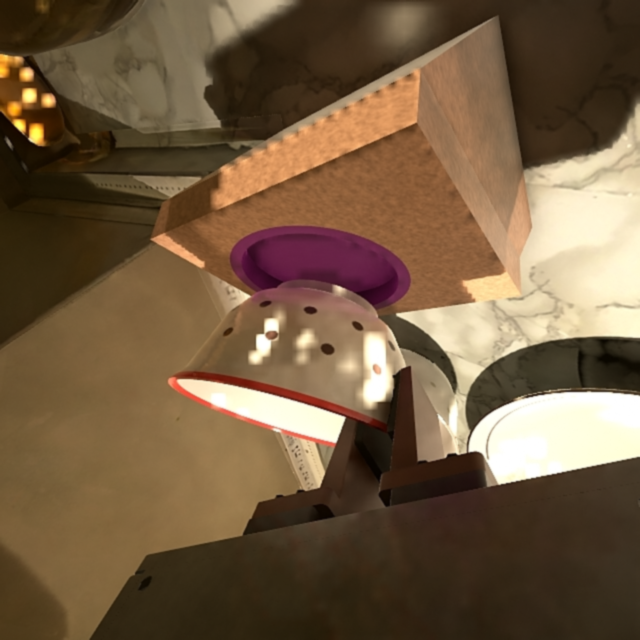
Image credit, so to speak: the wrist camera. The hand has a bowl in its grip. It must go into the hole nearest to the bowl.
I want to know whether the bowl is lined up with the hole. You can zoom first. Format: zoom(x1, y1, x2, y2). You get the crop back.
zoom(130, 130, 480, 480)
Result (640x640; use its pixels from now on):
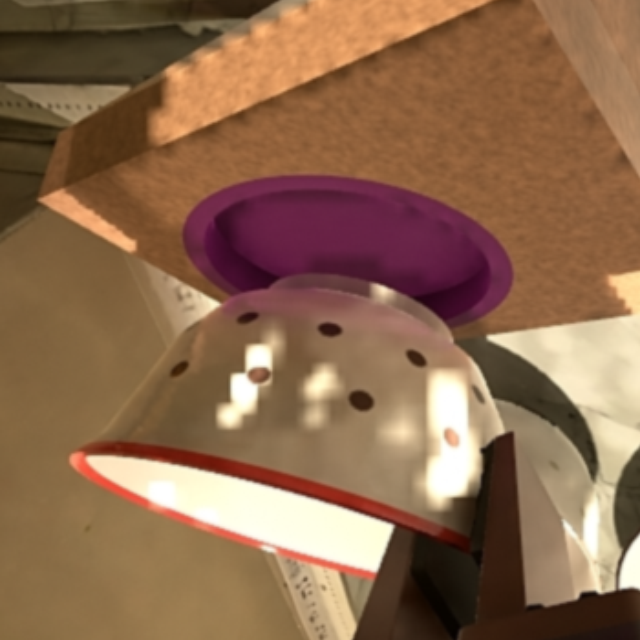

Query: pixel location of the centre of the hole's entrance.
(346, 270)

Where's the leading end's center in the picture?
(358, 324)

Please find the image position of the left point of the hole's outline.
(204, 249)

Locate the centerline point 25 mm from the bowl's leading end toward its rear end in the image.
(334, 406)

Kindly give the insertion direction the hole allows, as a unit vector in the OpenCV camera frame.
[0.14, -0.92, 0.36]

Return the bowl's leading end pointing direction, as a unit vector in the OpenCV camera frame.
[0.26, -0.89, 0.37]

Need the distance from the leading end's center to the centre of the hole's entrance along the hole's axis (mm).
8.5

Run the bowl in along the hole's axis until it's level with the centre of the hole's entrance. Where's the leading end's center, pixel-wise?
(362, 297)

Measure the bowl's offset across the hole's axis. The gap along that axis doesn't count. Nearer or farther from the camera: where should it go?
nearer

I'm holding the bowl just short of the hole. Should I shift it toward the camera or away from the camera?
I should shift it toward the camera.

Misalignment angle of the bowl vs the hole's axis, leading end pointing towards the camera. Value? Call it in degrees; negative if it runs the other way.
-1

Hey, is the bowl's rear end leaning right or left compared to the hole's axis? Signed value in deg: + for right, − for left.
-7

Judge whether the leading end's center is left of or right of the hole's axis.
Right
